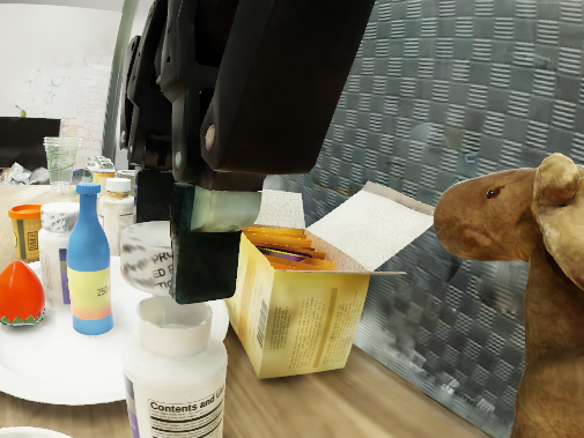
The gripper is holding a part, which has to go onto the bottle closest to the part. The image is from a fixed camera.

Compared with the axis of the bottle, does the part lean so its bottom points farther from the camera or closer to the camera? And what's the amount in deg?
Closer, 0.8°
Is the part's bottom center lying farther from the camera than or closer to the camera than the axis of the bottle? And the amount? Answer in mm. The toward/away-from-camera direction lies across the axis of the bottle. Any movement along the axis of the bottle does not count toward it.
Closer, 1.1 mm
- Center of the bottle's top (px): (174, 309)
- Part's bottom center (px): (170, 275)
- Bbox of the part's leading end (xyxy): [120, 258, 219, 298]
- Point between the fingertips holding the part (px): (175, 278)
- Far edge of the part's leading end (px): (171, 259)
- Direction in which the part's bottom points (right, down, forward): [-0.14, 0.97, 0.22]
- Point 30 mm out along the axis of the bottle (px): (177, 237)
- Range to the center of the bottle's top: 14.2 cm
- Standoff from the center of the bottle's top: 14.8 mm
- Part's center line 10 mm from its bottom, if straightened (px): (171, 251)
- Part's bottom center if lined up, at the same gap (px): (175, 275)
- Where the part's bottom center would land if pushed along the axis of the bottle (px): (169, 310)
